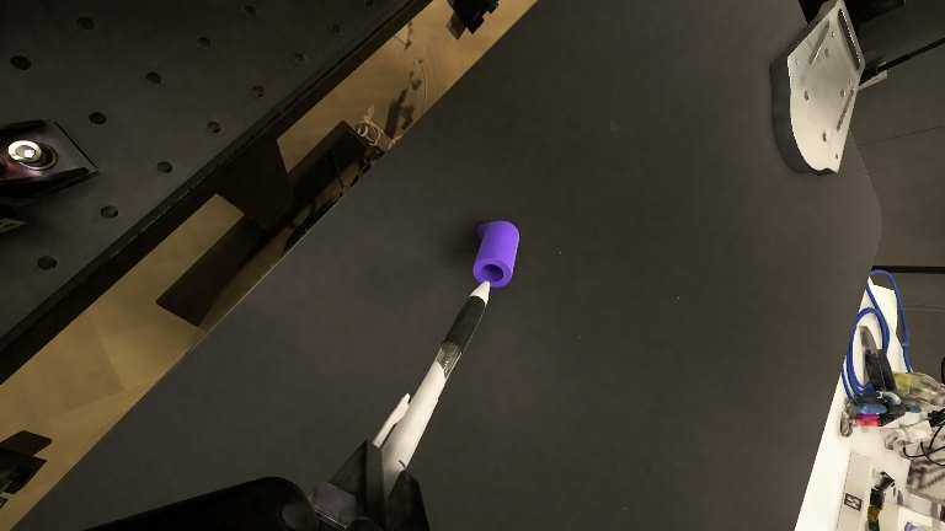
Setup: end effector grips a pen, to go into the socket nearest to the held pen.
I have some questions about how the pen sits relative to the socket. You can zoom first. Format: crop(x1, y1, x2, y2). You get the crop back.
crop(410, 220, 540, 350)
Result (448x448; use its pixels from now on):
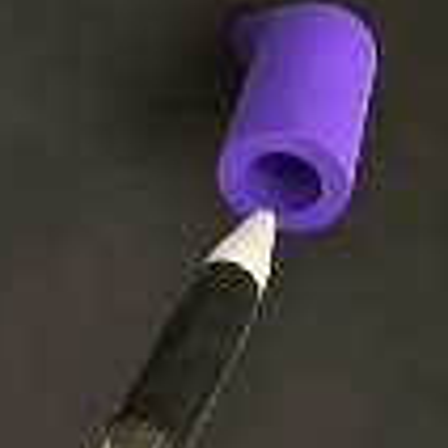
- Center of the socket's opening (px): [282, 183]
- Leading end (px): [265, 218]
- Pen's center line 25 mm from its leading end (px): [215, 312]
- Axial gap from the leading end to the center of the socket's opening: 7.3 mm
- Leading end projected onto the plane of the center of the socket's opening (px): [272, 190]
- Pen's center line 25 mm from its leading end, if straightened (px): [235, 327]

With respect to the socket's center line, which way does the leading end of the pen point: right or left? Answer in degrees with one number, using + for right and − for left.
8

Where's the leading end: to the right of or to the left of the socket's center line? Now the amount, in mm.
1.3 mm left

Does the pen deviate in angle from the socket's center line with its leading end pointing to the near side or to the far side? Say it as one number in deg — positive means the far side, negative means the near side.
4

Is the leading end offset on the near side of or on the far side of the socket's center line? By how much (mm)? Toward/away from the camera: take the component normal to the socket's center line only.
2.2 mm to the far side
